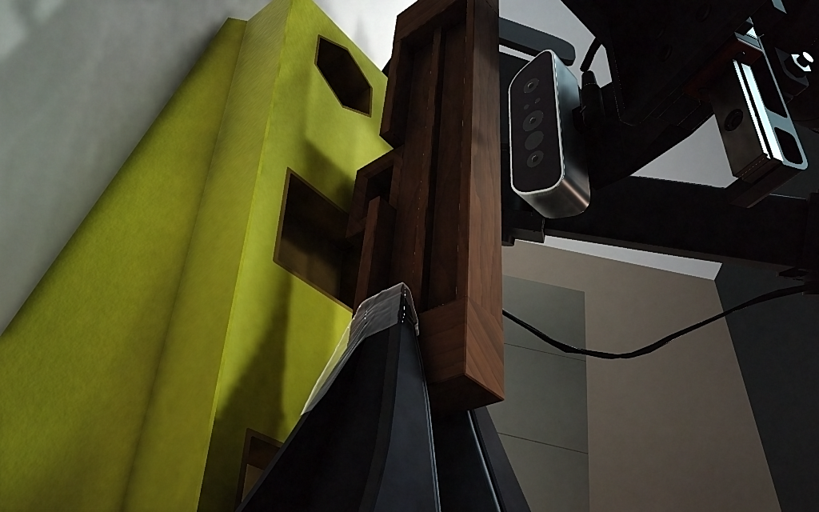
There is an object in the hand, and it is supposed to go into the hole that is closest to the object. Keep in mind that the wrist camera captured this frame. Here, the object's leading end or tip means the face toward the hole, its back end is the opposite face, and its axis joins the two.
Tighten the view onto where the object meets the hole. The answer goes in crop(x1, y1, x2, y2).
crop(230, 40, 600, 410)
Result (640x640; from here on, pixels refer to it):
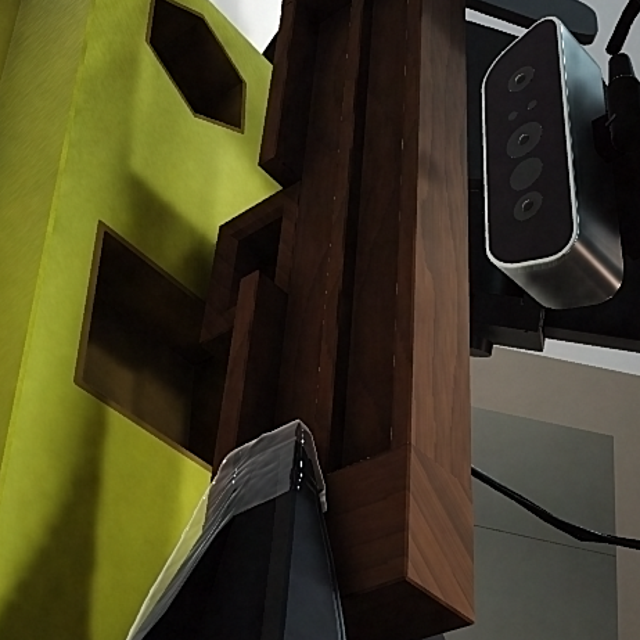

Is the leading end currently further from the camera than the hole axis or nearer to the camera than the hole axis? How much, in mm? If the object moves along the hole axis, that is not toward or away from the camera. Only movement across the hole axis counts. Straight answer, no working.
further, 26.5 mm

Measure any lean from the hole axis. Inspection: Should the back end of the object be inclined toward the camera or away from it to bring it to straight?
The back end should be inclined 4.5° away from the camera.

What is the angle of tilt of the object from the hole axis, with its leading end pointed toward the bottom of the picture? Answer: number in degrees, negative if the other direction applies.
-0.5

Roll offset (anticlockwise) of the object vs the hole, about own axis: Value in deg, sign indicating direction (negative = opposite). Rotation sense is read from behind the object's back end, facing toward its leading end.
-2.5

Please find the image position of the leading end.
(270, 331)

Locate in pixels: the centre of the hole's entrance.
(172, 358)

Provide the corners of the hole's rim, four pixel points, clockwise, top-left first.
(104, 229), (245, 339), (239, 484), (81, 380)

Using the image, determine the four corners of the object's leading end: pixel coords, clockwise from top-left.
(218, 225), (331, 319), (321, 436), (197, 344)

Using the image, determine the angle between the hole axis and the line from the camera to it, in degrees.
55.7°

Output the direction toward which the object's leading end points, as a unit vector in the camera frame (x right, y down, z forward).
[-0.76, 0.36, 0.55]

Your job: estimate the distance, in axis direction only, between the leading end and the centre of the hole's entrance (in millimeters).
3.4 mm

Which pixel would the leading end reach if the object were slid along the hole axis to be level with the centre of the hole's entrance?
(255, 339)

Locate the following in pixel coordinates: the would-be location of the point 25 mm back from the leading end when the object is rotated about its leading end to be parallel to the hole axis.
(383, 272)
